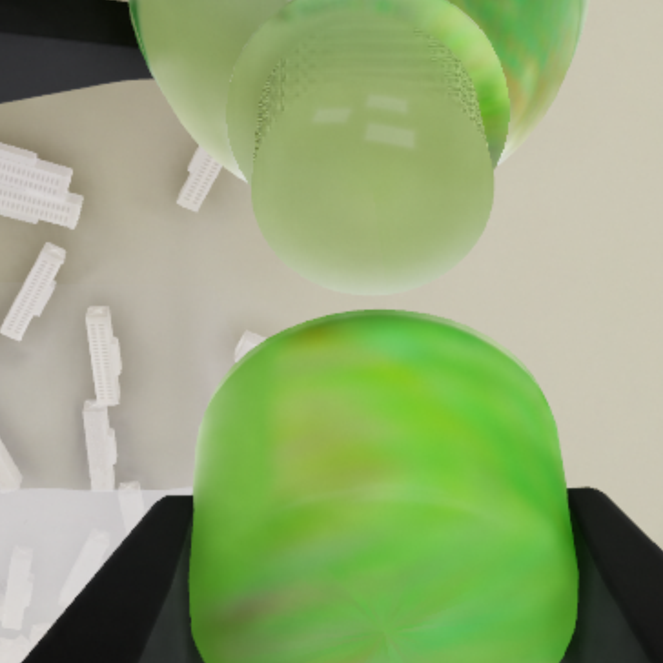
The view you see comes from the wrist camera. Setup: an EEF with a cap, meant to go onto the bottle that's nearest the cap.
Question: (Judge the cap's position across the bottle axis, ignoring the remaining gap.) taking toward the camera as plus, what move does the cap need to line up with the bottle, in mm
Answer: +8.0 mm

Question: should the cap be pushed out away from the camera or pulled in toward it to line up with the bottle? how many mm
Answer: pulled in toward the camera, 8.0 mm

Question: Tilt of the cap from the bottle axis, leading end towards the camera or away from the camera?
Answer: towards

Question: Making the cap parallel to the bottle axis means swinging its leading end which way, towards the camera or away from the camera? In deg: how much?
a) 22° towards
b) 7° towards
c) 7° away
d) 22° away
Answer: c

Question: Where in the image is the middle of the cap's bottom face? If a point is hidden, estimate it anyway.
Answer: (376, 443)

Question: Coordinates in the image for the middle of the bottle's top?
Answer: (373, 192)

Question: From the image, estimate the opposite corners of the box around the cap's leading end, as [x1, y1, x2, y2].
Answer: [198, 307, 555, 561]

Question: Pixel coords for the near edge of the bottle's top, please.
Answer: (368, 79)

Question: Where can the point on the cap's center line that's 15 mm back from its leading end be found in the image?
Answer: (382, 585)

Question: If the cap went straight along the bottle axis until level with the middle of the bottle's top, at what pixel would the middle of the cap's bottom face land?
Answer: (370, 262)

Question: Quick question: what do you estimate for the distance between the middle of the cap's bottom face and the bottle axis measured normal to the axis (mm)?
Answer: 8.0 mm
